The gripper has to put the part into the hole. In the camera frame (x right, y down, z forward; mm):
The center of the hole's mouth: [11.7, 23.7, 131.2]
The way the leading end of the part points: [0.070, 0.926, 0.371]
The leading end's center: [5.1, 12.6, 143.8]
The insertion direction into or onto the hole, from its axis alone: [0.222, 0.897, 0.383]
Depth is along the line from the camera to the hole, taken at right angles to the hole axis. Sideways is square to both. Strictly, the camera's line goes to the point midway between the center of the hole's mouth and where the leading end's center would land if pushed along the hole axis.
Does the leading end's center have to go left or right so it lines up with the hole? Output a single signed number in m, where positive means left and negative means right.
-0.0043
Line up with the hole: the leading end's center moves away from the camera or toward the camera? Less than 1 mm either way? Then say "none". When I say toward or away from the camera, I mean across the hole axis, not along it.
toward
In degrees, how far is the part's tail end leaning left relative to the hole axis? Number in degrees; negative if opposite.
-9
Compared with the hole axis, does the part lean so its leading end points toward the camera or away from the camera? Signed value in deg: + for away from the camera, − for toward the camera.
-1
